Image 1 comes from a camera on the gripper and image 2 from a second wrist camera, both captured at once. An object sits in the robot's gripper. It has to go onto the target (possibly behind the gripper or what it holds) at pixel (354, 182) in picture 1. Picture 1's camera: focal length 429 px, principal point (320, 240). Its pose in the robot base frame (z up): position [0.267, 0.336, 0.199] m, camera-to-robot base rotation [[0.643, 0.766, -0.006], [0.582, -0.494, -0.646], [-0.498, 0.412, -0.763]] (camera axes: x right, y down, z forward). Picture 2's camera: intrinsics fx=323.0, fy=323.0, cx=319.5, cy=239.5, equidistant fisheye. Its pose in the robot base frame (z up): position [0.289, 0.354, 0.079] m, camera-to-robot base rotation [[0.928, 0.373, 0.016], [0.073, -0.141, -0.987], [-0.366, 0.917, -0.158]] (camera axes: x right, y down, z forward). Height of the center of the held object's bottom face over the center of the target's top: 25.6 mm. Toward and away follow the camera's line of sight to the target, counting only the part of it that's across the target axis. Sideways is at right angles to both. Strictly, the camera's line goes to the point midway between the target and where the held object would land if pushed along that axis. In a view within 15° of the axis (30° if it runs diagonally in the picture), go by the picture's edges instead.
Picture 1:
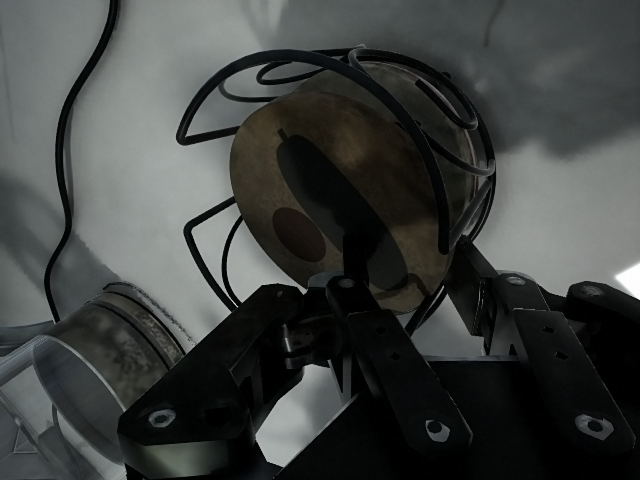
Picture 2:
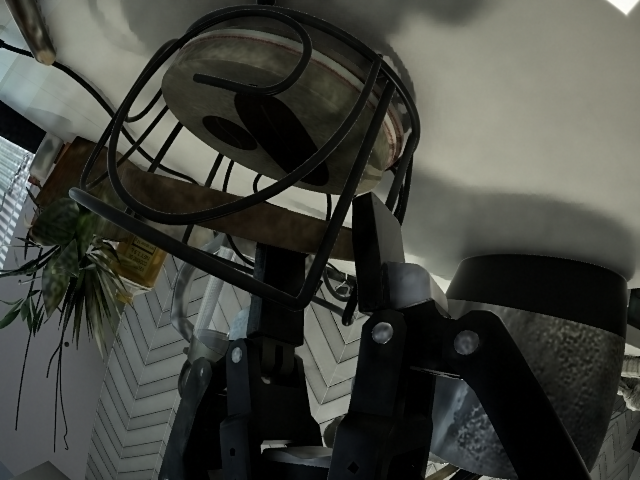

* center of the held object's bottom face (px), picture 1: (337, 209)
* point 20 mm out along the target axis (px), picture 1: (334, 196)
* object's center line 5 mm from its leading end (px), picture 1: (330, 216)
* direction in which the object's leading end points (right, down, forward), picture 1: [0.54, -0.58, 0.61]
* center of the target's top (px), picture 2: (265, 141)
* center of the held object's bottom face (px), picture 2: (250, 200)
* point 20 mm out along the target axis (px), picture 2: (244, 183)
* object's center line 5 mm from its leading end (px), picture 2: (247, 213)
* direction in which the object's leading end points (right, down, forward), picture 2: [0.27, -0.96, -0.05]
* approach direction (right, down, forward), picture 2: [0.37, -0.92, 0.16]
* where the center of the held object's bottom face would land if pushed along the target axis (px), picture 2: (277, 144)
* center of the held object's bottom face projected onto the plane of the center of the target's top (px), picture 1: (363, 189)
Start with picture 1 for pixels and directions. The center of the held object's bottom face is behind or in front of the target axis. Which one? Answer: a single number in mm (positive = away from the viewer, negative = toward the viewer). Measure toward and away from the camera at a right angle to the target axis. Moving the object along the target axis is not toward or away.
-1.3
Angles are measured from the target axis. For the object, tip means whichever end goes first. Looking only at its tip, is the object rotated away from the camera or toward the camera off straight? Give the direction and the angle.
Toward the camera, 12°
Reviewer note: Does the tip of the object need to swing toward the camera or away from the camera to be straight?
The tip needs to swing 12° away from the camera.
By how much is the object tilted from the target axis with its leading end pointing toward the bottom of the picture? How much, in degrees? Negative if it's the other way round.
-7
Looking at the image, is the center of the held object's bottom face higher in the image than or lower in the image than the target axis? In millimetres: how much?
5.2 mm lower
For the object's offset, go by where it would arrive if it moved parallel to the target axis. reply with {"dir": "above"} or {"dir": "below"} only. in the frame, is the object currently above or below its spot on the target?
{"dir": "below"}
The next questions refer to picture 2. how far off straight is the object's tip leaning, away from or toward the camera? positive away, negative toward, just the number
-10°
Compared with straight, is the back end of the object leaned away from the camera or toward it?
Away from the camera
